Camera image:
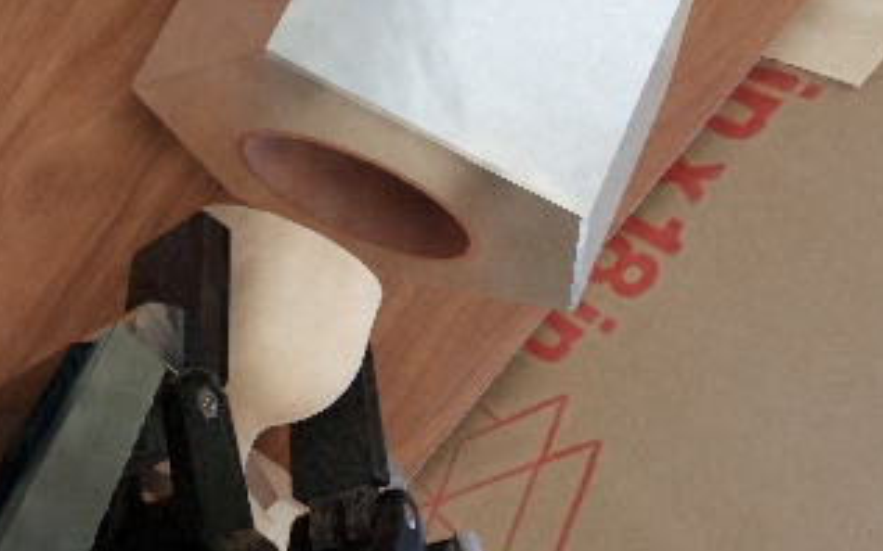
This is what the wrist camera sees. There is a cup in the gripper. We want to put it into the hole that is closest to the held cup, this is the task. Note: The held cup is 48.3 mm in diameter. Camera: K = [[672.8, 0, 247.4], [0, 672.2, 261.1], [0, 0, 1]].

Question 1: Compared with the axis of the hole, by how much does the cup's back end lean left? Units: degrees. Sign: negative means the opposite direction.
-2
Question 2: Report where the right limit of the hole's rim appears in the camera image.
(463, 255)
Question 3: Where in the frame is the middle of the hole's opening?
(352, 202)
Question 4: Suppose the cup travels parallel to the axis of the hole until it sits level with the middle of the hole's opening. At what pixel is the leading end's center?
(311, 209)
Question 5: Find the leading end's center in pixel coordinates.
(286, 258)
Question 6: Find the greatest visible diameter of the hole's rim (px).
246
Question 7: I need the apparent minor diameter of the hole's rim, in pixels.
73
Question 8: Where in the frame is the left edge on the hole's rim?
(244, 150)
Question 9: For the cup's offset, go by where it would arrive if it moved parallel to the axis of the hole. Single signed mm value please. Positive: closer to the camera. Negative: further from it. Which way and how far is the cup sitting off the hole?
-18.9
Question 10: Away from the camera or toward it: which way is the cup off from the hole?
away
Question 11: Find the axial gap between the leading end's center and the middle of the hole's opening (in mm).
13.1
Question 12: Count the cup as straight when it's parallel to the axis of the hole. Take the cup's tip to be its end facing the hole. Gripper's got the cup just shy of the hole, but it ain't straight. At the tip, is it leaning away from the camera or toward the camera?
Away
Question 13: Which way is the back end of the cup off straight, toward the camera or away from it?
Toward the camera, by 9°.
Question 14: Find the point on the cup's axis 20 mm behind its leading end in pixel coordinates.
(250, 336)
